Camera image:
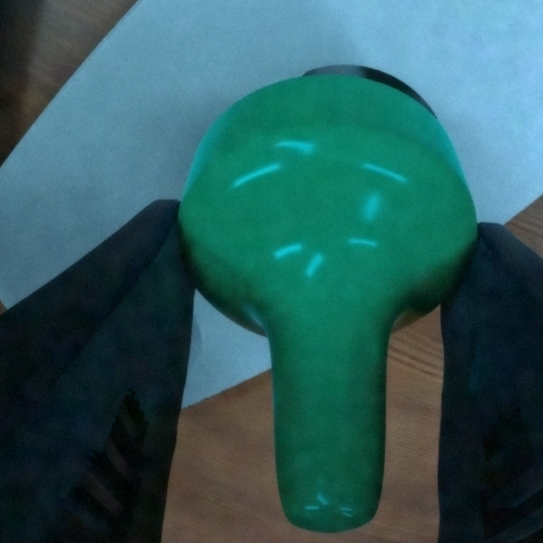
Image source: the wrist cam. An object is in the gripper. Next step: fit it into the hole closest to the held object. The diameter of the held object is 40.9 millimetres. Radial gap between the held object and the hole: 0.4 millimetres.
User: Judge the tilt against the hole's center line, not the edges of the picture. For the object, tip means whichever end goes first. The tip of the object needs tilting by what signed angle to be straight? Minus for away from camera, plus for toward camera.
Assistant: -15°

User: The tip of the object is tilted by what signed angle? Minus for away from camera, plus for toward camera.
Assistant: +15°

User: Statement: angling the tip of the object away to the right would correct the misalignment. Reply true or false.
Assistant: true

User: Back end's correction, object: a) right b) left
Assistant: b

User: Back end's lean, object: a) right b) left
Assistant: a

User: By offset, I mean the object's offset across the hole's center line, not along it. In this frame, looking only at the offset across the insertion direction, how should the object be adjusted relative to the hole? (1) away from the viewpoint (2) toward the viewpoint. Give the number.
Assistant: 1

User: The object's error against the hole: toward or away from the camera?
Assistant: Toward

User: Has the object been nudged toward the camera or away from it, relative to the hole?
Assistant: Toward it

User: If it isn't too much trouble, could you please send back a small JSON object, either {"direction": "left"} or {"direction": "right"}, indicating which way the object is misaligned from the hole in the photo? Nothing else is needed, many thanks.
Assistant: {"direction": "left"}
